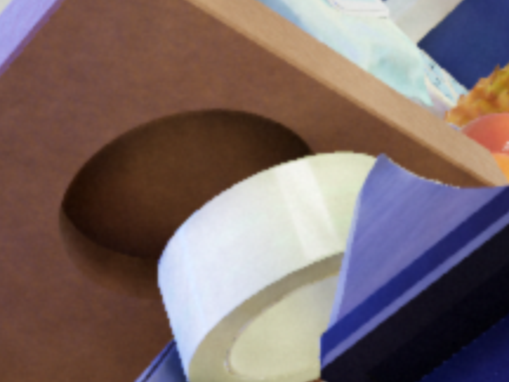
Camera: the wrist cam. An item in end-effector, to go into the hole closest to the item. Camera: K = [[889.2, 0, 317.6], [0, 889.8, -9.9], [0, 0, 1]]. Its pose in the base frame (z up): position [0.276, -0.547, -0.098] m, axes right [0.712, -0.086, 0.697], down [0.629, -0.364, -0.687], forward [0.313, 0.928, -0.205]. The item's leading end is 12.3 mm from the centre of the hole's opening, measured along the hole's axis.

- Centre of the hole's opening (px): (196, 210)
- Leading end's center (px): (282, 233)
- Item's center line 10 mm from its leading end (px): (304, 282)
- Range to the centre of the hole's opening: 17.4 cm
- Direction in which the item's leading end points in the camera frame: [-0.39, -0.66, 0.64]
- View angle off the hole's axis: 45.6°
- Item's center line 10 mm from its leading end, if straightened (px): (296, 277)
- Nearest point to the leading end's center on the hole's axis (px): (206, 260)
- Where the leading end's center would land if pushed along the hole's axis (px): (267, 186)
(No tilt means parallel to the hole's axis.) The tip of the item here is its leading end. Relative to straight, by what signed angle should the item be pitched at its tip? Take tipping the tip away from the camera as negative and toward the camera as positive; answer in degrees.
-13.5°
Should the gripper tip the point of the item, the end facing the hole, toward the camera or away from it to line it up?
Away from it
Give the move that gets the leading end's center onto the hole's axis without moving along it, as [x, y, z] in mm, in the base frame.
[-7.3, -1.9, -11.9]
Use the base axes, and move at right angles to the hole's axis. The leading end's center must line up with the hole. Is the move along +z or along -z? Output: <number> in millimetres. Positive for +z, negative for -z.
-11.9
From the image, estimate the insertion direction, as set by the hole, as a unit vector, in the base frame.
[-0.25, 0.97, 0.00]
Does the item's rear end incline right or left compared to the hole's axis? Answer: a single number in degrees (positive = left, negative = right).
-6.6
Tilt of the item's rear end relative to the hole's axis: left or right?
Right
